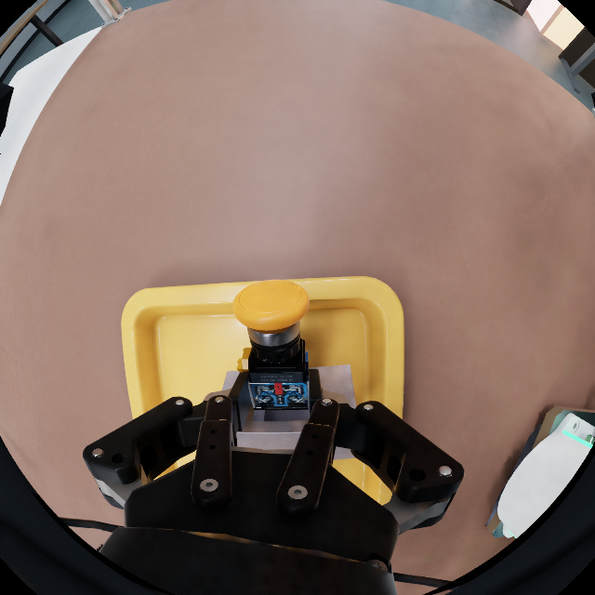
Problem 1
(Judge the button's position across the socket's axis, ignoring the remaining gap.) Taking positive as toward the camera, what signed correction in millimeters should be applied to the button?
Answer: +4.3 mm
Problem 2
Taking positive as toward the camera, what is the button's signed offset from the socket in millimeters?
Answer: -4.3 mm
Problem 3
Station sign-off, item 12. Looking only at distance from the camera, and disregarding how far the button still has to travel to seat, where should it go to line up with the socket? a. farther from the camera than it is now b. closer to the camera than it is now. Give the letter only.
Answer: b
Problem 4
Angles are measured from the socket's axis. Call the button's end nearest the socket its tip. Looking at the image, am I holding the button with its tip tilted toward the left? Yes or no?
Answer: Yes
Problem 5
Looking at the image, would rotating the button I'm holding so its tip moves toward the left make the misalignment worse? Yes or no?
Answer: Yes
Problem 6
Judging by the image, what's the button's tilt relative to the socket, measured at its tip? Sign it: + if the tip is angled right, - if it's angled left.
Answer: -4°
